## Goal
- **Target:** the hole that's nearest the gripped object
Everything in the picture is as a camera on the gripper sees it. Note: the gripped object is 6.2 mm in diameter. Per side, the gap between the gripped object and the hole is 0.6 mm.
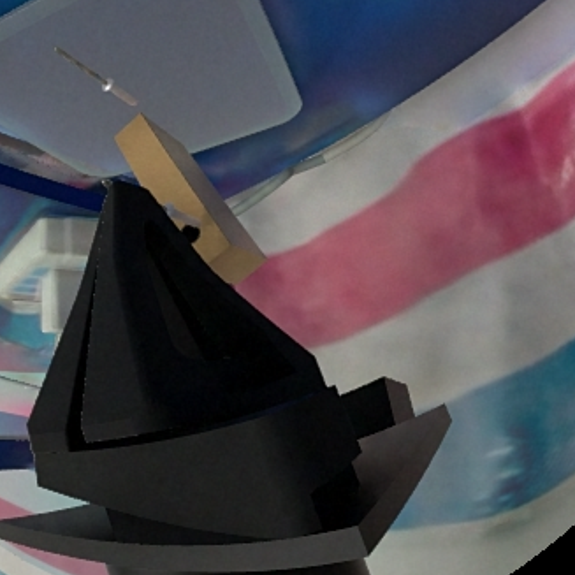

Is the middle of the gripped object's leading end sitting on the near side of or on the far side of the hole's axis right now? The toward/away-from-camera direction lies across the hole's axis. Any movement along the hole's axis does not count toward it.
near side
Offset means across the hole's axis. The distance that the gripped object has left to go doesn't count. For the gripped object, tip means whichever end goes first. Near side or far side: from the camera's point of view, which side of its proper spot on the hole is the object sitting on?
Near side
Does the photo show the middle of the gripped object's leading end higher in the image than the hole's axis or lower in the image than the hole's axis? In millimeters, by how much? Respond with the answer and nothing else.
4.5 mm higher
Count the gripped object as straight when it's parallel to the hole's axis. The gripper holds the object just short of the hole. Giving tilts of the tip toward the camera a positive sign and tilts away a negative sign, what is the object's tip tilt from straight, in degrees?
+12°
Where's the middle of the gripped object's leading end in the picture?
(199, 224)
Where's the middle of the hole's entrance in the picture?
(190, 233)
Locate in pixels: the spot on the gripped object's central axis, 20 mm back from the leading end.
(162, 208)
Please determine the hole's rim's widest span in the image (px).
19
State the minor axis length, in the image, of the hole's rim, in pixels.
16
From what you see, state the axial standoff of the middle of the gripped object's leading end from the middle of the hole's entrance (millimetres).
2.0
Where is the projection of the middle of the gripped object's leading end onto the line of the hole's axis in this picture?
(187, 232)
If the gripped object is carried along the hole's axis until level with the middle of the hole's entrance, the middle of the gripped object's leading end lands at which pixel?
(202, 225)
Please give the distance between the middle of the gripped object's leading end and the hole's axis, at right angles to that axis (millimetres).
5.6
